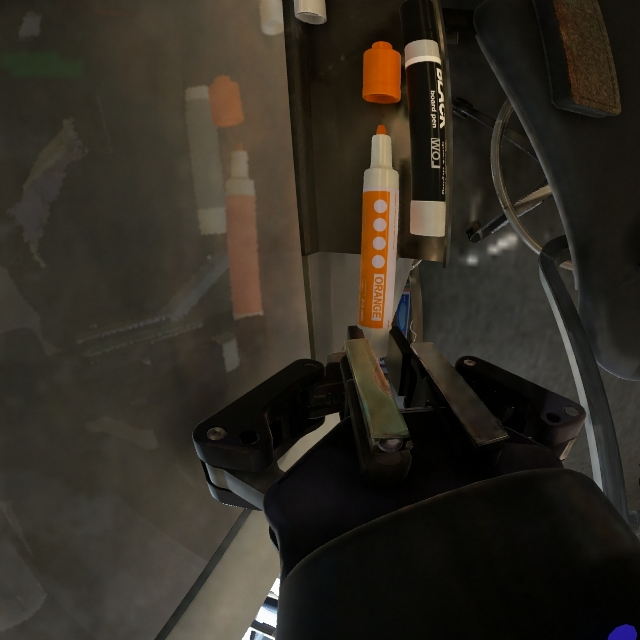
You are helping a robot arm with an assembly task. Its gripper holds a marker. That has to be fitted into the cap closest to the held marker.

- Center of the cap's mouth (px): [381, 98]
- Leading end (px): [381, 125]
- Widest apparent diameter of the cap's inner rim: 29 px
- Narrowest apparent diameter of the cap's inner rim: 8 px
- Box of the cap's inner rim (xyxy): [366, 94, 395, 102]
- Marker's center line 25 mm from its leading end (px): [381, 172]
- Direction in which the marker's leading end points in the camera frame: [0.03, -0.97, -0.24]
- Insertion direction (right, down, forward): [0.03, -0.91, -0.42]
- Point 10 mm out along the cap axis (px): [380, 118]
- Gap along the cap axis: 12.4 mm
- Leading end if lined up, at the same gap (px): [380, 122]
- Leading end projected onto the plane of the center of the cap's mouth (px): [382, 102]
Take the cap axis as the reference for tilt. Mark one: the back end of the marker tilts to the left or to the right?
right
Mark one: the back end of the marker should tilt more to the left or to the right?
left
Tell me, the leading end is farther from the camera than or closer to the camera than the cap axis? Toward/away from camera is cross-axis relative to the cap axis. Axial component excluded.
Farther
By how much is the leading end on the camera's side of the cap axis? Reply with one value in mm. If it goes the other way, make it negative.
-7.0
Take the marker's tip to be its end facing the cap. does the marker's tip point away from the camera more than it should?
yes
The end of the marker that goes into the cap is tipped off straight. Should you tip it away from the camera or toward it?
toward
